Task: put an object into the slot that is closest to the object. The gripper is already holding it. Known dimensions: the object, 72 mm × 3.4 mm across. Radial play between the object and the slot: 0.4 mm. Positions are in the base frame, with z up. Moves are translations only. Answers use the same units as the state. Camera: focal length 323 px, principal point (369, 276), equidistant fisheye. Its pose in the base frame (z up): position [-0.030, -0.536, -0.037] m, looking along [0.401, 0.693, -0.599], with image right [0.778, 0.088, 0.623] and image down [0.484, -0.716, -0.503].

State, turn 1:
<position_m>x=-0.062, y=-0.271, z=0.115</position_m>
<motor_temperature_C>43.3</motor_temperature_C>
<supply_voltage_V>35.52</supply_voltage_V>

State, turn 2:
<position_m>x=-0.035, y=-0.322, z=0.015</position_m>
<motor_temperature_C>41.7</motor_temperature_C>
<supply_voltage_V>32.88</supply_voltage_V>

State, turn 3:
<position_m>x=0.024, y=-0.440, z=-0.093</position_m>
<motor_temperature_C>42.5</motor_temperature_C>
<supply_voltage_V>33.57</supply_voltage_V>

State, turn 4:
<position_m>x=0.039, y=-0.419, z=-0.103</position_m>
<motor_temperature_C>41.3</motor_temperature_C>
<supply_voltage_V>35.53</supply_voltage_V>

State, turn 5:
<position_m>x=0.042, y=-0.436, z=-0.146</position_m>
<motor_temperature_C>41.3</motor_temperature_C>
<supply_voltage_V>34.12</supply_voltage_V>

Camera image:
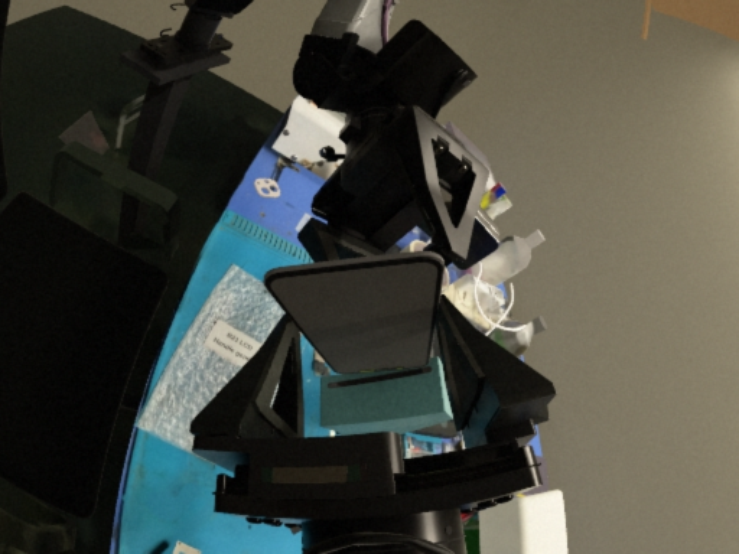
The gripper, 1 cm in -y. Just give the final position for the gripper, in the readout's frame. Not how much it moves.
x=0.042, y=-0.446, z=-0.146

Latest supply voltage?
34.12 V
